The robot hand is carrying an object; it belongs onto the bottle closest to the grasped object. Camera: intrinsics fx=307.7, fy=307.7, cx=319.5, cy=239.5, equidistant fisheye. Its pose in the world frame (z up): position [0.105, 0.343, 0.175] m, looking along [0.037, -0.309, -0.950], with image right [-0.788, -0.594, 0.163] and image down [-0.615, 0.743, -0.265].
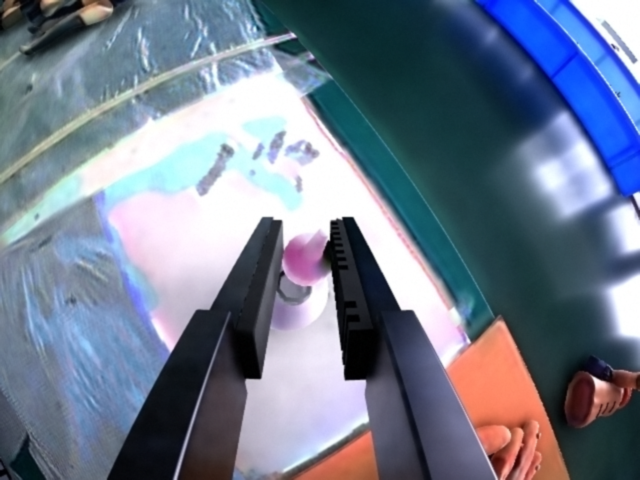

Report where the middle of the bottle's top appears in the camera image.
(293, 284)
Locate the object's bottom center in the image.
(305, 262)
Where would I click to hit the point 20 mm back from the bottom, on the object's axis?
(313, 247)
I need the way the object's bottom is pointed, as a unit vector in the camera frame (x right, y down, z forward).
[-0.16, 0.28, 0.95]
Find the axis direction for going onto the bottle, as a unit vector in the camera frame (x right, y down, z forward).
[-0.16, 0.27, 0.95]
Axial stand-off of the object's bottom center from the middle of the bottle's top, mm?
Can't tell exactly from nearly end-on: roughly 0 to 10 mm. A look from the side would help.
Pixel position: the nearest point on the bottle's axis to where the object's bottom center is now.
(293, 283)
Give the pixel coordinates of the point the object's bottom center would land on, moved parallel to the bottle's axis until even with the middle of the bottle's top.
(305, 263)
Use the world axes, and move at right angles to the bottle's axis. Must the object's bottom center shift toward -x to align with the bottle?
yes
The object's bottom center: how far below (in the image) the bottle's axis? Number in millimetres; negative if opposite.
-7.4
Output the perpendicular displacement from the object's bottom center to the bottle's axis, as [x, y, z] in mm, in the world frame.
[-1.3, 8.3, 0.0]
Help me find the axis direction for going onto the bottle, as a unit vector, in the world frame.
[0.00, 0.00, -1.00]
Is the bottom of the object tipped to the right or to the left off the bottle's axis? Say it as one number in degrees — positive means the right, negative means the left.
0
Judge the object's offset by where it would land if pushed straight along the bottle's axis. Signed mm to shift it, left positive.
4.0 mm
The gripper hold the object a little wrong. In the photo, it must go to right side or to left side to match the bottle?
Left side
